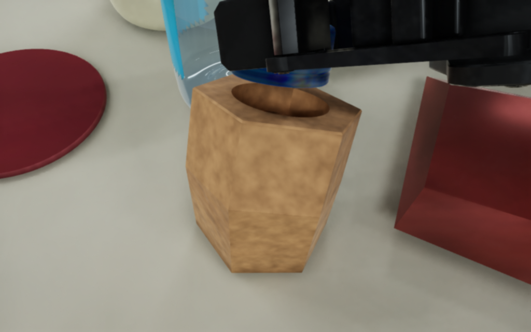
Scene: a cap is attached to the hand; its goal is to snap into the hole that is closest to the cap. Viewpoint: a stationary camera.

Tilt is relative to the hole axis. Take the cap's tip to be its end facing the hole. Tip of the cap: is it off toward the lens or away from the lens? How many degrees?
Toward the lens, 3°

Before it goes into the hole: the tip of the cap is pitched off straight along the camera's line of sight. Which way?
Toward the lens

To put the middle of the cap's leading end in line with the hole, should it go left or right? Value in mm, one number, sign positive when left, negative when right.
-1.8

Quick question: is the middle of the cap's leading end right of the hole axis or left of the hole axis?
left

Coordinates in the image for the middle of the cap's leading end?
(279, 76)

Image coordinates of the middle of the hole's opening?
(280, 98)

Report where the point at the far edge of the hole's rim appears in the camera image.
(282, 85)

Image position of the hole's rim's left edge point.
(232, 89)

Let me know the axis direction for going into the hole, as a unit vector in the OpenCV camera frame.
[-0.17, 0.88, 0.45]

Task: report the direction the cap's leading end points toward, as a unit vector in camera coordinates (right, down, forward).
[-0.11, 0.91, 0.40]

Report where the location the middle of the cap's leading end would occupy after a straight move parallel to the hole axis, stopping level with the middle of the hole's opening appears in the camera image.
(275, 97)

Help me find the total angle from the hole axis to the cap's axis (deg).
5
